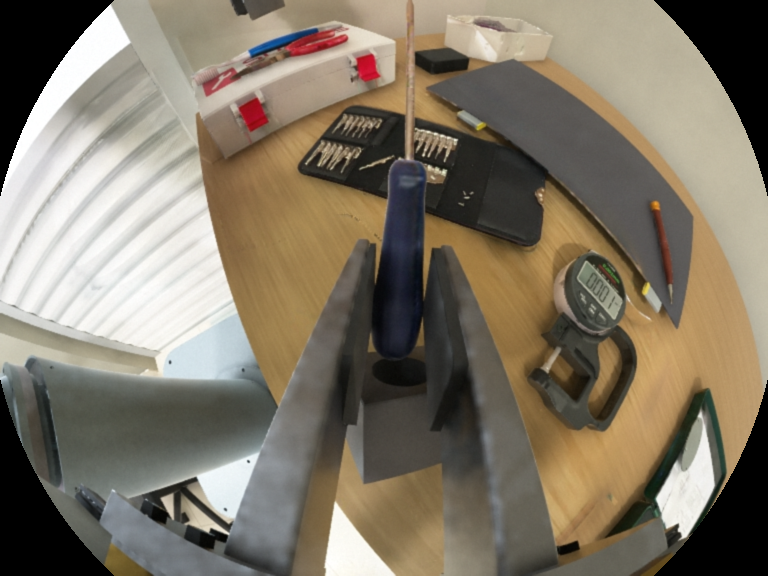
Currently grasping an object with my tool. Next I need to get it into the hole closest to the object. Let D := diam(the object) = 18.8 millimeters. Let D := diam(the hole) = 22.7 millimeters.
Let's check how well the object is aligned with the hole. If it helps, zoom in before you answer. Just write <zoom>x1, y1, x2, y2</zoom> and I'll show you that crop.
<zoom>200, 70, 520, 390</zoom>
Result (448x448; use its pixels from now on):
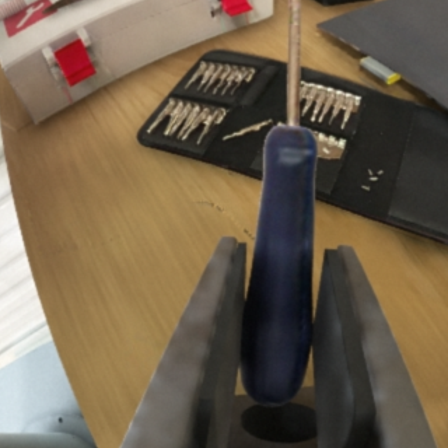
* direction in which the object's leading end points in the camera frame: [-0.05, 0.96, 0.28]
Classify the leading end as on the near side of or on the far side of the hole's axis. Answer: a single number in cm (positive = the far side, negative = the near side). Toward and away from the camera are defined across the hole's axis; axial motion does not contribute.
0.7
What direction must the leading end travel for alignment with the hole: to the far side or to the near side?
near side
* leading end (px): (270, 399)
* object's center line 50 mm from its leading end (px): (282, 213)
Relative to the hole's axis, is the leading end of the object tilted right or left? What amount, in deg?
left, 0.9°
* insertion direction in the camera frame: [-0.04, 0.98, 0.21]
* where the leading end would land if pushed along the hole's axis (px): (269, 408)
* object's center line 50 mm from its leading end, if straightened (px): (279, 213)
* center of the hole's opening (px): (282, 420)
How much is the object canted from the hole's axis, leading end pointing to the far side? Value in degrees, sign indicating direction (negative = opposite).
4.5
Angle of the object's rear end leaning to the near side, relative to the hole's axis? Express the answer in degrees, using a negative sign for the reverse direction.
4.5
